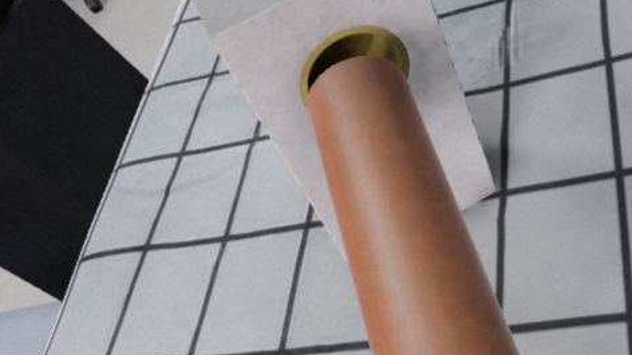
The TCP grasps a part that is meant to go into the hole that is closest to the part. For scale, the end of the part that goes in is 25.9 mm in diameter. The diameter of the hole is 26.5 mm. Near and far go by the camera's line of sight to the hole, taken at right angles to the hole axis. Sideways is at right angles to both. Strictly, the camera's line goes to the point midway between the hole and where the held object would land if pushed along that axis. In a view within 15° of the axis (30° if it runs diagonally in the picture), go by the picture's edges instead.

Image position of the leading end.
(356, 93)

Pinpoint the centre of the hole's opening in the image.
(356, 77)

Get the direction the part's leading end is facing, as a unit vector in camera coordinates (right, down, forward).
[-0.29, -0.66, 0.69]

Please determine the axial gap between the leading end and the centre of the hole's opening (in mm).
9.3 mm

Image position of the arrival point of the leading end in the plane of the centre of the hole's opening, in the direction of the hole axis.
(344, 74)

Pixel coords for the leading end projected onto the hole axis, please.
(368, 95)

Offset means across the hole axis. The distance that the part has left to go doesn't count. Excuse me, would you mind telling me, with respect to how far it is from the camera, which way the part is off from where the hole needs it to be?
Too near the camera

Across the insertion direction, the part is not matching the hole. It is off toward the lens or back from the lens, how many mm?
Toward the lens, 2.7 mm.

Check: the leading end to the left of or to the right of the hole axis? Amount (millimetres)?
left, 2.1 mm

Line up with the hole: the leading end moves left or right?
right

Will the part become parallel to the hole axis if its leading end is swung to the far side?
yes

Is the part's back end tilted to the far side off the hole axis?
yes

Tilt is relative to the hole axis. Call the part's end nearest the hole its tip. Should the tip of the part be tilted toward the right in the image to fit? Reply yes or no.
no

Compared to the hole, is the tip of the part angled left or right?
Right.
